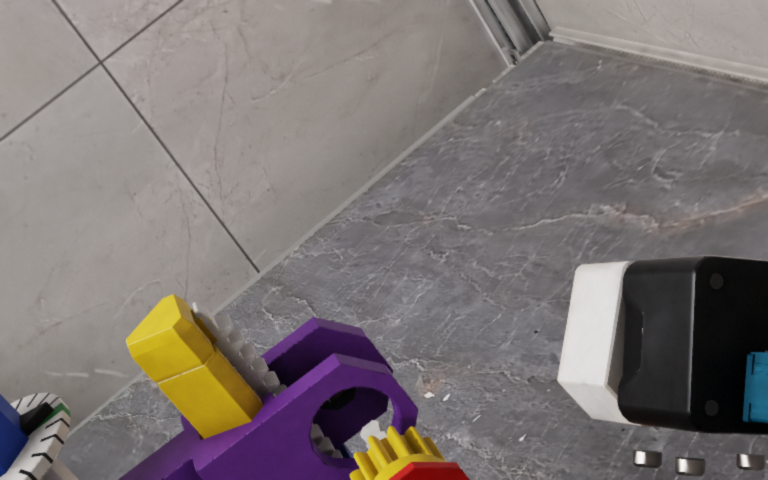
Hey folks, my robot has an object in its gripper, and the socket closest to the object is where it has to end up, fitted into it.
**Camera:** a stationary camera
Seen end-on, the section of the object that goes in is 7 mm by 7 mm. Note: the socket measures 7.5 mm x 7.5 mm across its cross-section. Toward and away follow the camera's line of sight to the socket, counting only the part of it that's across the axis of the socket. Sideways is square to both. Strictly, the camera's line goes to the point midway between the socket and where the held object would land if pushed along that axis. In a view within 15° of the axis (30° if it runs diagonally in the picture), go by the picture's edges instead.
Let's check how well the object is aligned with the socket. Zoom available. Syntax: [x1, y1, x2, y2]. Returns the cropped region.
[260, 310, 430, 480]
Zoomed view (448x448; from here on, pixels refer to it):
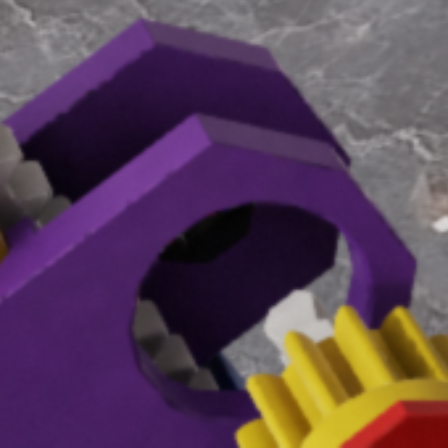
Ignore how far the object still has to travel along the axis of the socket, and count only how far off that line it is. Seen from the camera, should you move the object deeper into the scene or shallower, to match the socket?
Deeper
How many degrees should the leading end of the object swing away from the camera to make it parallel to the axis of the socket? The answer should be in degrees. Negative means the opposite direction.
1
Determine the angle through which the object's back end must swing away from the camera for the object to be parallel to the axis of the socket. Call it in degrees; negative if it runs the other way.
-1
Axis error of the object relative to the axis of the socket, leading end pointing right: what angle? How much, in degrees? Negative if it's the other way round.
-1
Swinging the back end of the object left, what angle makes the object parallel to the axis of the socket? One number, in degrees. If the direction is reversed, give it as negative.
1
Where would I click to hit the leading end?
(292, 311)
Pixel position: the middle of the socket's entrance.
(194, 207)
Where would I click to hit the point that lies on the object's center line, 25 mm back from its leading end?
(358, 420)
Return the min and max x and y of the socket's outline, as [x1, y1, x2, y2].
[153, 169, 235, 246]
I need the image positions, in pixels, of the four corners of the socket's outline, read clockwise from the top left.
(153, 205), (203, 169), (235, 210), (186, 246)
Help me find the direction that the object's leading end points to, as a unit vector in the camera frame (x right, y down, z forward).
[-0.30, -0.36, 0.88]
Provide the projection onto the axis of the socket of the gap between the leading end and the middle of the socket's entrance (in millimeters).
33 mm
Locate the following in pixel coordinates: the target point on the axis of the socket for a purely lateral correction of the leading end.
(263, 334)
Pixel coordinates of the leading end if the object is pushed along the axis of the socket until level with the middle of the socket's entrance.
(222, 186)
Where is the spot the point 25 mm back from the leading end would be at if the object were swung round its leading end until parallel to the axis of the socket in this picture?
(353, 420)
